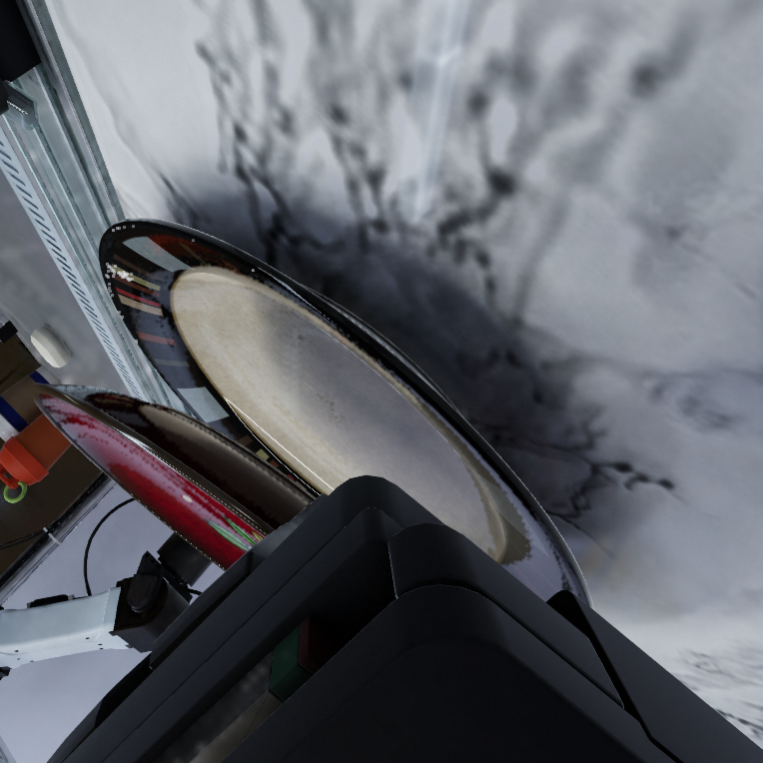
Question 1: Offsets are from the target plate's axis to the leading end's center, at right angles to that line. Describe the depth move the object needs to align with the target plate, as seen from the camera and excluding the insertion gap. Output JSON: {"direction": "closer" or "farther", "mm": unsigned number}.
{"direction": "farther", "mm": 30}
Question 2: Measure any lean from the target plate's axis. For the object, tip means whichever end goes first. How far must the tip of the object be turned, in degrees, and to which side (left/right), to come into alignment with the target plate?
6 degrees, right
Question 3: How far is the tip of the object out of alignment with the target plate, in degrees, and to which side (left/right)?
6 degrees, left
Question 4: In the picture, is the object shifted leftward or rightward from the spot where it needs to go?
It's shifted rightward.
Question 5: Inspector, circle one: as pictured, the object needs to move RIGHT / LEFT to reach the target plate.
Left
